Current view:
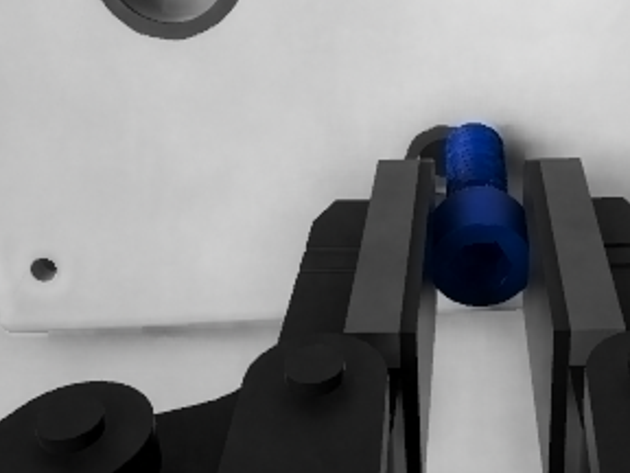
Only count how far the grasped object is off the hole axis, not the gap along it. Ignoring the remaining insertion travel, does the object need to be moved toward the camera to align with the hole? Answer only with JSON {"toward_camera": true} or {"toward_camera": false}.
{"toward_camera": false}
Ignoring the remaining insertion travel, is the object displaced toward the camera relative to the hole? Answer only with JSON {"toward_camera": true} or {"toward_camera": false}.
{"toward_camera": true}
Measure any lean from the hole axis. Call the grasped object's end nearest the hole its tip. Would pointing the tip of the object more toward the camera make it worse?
Yes
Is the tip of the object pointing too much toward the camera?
Yes
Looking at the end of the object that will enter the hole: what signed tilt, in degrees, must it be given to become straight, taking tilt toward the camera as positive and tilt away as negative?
-16°
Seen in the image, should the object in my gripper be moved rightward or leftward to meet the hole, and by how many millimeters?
Leftward, 4.2 mm
